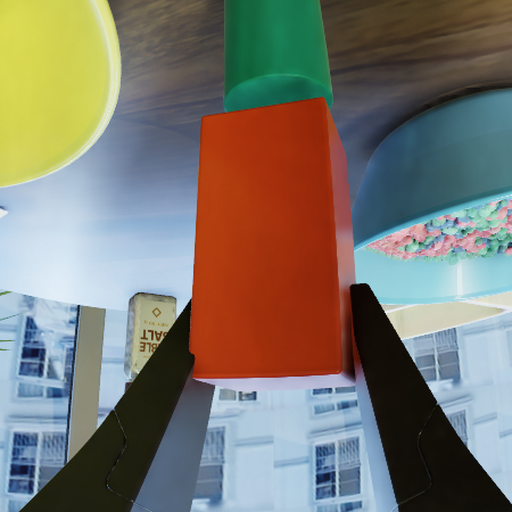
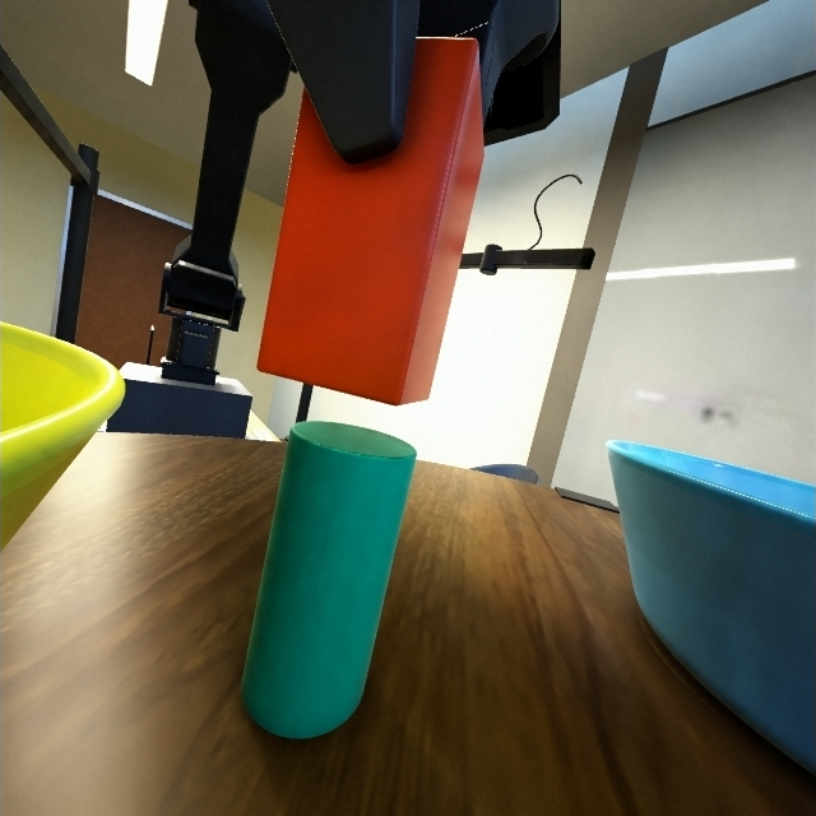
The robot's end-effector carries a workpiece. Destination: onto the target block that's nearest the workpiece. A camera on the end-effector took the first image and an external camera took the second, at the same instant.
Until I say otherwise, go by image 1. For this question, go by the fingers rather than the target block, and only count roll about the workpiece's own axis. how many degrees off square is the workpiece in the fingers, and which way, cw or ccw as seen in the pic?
9.7° ccw
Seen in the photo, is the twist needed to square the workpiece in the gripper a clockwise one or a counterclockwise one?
It's a clockwise twist.
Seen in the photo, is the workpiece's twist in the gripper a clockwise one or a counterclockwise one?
It's a counterclockwise twist.
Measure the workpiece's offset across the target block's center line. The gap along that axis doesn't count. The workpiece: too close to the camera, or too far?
Too close
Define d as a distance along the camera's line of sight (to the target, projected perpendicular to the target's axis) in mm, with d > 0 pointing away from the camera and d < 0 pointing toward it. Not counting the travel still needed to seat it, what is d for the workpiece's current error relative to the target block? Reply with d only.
-3.2
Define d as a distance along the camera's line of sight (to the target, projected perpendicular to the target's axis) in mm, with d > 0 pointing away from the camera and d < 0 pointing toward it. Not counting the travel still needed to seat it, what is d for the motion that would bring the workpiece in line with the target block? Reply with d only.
3.2
